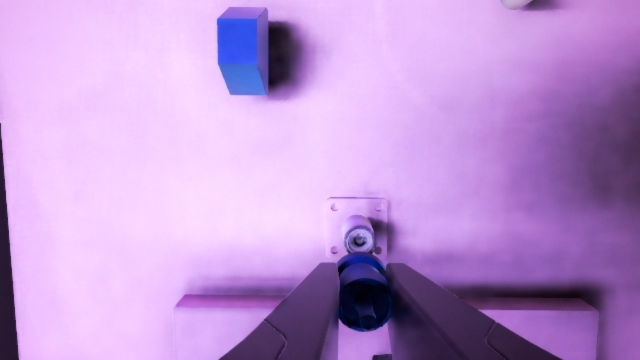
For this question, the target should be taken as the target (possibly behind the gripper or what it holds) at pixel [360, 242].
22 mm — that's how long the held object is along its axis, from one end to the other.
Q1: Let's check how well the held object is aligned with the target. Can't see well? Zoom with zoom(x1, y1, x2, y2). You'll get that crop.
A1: zoom(280, 190, 450, 360)
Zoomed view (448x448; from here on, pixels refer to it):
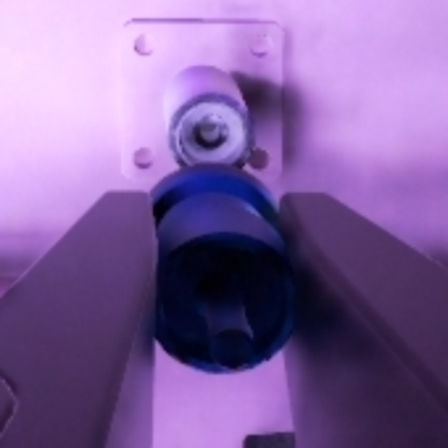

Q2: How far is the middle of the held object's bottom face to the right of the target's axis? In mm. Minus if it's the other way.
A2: -2.3

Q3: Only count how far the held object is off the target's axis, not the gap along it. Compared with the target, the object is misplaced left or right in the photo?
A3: Left

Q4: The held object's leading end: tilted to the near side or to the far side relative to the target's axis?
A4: near side

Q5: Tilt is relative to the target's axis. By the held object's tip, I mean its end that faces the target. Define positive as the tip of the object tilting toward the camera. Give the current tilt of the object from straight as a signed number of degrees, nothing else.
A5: 6

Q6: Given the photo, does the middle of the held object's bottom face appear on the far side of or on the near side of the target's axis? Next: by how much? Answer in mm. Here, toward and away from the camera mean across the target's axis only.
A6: 7.8 mm to the far side

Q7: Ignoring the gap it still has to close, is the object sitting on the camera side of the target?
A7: No
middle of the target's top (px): (212, 137)
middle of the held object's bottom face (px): (208, 229)
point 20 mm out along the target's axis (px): (230, 202)
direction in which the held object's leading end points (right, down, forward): [0.00, -0.21, 0.98]
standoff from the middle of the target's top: 2.5 mm
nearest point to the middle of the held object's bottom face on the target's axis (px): (214, 144)
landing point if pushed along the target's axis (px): (206, 221)
